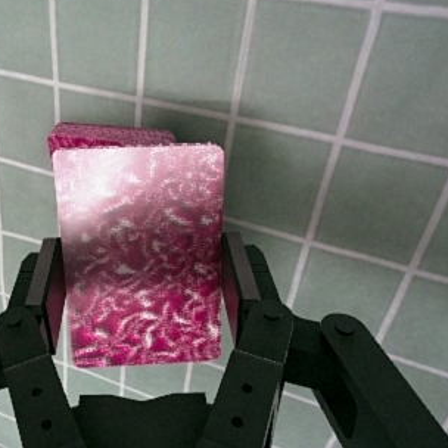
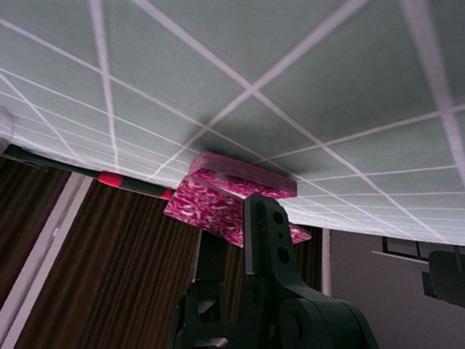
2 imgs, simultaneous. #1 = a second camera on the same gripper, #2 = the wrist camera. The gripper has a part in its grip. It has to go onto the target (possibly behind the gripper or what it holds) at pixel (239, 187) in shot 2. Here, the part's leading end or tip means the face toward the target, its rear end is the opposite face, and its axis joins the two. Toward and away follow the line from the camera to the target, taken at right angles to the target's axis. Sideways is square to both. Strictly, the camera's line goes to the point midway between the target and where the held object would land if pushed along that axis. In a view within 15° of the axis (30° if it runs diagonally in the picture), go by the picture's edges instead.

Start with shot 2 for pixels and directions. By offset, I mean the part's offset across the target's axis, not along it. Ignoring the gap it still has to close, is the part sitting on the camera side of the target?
Yes

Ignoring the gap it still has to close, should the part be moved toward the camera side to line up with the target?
No

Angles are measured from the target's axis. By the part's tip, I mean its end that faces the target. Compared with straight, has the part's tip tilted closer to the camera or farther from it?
Farther from the camera.

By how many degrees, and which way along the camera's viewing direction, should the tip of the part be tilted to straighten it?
24.3° toward the camera
